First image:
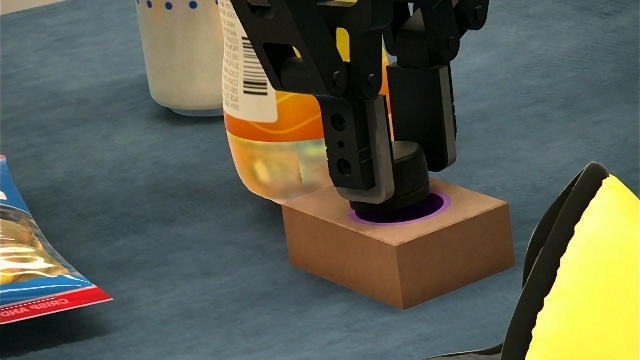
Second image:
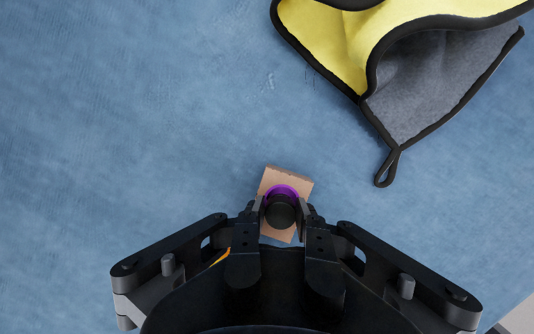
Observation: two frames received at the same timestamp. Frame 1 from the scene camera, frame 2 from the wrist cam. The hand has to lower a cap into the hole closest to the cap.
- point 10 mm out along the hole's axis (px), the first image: (395, 180)
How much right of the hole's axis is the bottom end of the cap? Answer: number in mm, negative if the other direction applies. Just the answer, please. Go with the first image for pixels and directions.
-2.7
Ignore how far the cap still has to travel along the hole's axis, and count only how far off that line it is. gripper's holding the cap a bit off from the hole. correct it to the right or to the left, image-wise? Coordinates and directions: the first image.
to the right
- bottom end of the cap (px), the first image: (390, 198)
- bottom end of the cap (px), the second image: (280, 207)
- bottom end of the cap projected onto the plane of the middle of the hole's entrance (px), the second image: (280, 206)
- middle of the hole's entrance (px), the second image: (281, 202)
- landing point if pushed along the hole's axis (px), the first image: (391, 204)
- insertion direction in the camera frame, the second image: [0.06, -0.17, 0.98]
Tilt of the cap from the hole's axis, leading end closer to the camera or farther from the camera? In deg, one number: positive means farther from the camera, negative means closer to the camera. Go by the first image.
-3
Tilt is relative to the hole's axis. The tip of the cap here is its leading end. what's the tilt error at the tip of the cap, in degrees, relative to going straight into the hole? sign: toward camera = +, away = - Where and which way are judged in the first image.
+3°
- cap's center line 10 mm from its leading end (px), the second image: (280, 212)
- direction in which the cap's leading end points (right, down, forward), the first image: [0.20, 0.94, 0.27]
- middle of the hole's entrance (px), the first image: (399, 206)
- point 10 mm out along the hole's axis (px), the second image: (281, 206)
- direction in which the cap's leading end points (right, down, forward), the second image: [0.06, -0.26, 0.97]
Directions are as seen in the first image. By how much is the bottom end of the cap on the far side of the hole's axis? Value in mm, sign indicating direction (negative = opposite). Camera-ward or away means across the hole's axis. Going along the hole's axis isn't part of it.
+3.8
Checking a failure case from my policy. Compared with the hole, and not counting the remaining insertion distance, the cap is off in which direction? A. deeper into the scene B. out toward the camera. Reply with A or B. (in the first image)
A
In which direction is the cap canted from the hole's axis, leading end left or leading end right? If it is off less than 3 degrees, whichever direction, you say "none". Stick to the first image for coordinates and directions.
right
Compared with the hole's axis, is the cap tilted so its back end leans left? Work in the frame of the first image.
yes
